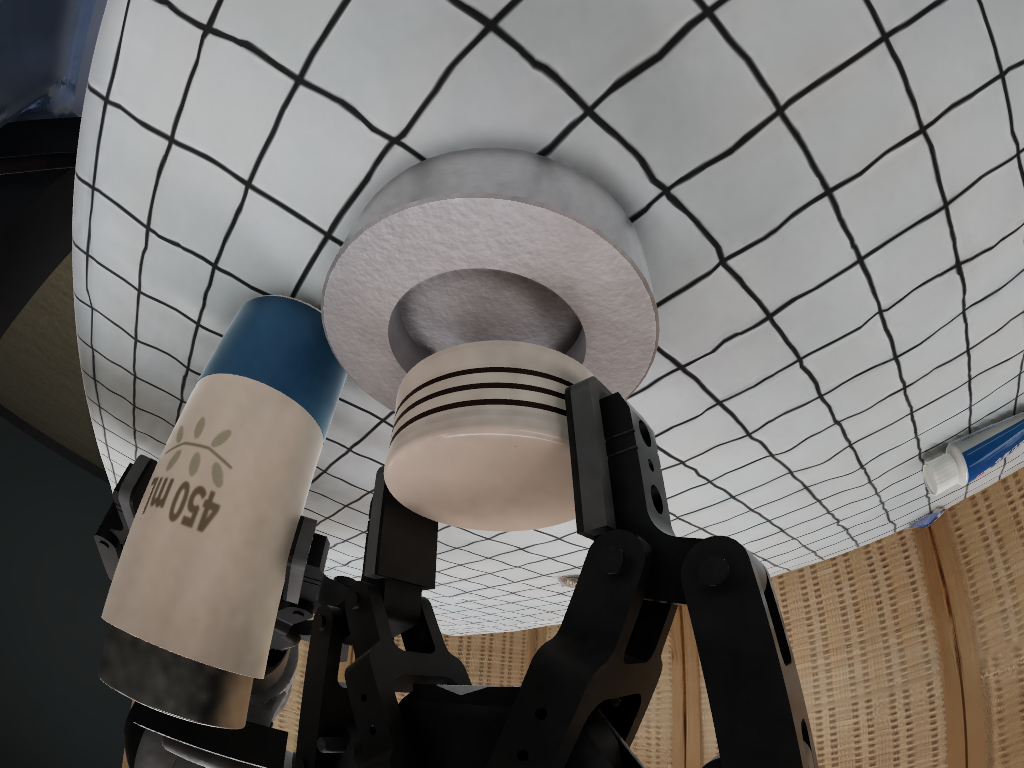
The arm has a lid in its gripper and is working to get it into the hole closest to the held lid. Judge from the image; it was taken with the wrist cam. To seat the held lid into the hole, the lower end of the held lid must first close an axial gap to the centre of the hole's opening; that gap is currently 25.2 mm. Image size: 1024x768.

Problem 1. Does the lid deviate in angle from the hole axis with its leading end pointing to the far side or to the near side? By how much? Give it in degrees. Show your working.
Leading end at [500, 412]
20 mm back along its center line: [499, 470]
If it were straight, that would be at [494, 470]
The difference has a component of 0.1 px to the far side
At about 1.68 px/mm, that's 0.1 / 1.68 = 0.1 mm
Its back end leans asin(0.1 / 20) = 0° that way
Final answer: 0°

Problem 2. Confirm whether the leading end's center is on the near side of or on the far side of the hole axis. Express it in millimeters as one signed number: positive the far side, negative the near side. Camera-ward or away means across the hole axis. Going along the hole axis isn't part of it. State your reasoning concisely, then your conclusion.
Leading end at [500, 412], hole at [485, 348]
Gap along the axis ≈ 25.2 mm
Pushed straight in, it lands at [506, 351]
Its miss has a component of 0.3 px to the far side
Scale that way ≈ 2.02 px/mm
Offset = 0.3 / 2.02 = 0.1 mm
Final answer: 0.1

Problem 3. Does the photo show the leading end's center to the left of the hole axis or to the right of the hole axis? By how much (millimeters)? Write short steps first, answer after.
Leading end at [500, 412], hole at [485, 348]
Gap along the axis ≈ 25.2 mm
Pushed straight in, it lands at [506, 351]
Its miss has a component of 21.2 px right
Scale that way ≈ 2.97 px/mm
Offset = 21.2 / 2.97 = 7.1 mm
Final answer: 7.1 mm right

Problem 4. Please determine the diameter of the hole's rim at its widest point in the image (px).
199

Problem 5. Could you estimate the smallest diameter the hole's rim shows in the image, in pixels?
137

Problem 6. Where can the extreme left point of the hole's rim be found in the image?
[388, 337]

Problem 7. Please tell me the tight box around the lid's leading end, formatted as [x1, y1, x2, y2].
[396, 340, 604, 462]

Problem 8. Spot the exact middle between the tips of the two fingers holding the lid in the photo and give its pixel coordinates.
[490, 445]

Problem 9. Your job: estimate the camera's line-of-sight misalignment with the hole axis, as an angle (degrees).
47

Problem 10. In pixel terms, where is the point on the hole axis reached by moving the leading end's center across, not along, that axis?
[477, 409]
